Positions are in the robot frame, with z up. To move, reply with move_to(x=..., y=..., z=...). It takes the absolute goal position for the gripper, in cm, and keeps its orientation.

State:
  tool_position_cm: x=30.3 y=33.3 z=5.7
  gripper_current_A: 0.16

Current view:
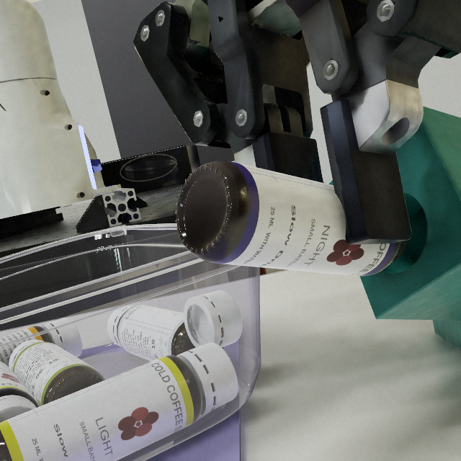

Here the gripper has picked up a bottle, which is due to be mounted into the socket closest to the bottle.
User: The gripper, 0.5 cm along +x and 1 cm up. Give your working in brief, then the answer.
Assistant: Now at x=30.3 y=33.3 z=5.7
Move by x=0.5 y=0.0 z=1.0
x: 30.3 + 0.5 = 30.8
y: 33.3 + 0.0 = 33.3
z: 5.7 + 1.0 = 6.7
Answer: move_to(x=30.8, y=33.3, z=6.7)
